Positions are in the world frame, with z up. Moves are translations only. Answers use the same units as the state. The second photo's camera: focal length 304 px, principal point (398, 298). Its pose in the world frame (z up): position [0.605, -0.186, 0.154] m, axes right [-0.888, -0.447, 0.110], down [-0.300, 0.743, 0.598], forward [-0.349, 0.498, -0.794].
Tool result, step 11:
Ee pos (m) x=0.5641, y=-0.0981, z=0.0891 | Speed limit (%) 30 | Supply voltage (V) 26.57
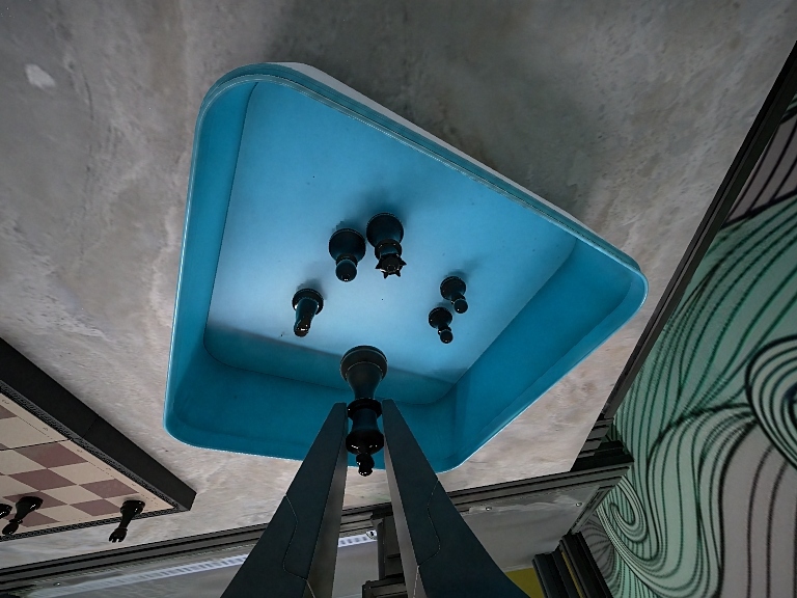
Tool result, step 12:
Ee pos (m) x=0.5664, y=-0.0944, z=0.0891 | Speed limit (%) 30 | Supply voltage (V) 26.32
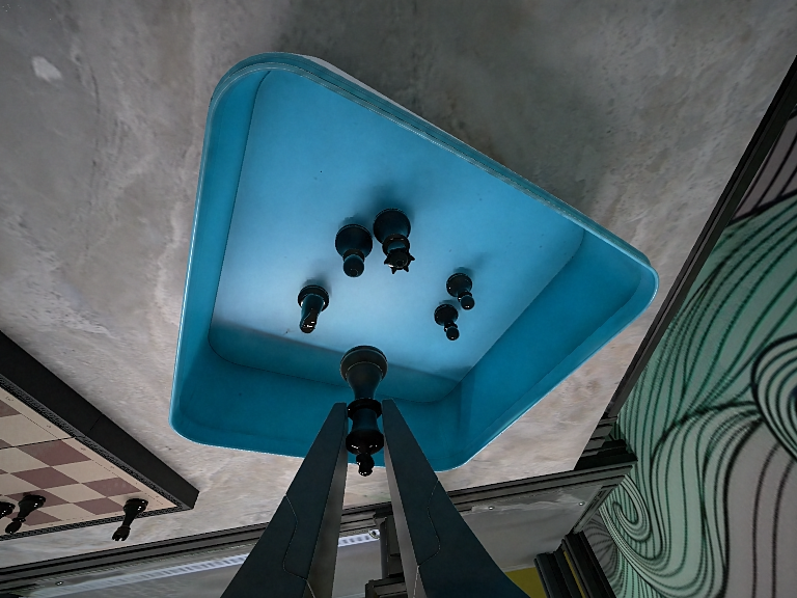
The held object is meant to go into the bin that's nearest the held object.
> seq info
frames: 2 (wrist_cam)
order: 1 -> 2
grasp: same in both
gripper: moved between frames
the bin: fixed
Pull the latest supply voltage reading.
26.32 V
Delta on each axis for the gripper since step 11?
x=0.0023, y=0.0037, z=0.0000
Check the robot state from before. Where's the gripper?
x=0.5664, y=-0.0944, z=0.0891
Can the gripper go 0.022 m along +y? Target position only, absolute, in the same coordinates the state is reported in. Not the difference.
x=0.5664, y=-0.0724, z=0.0891
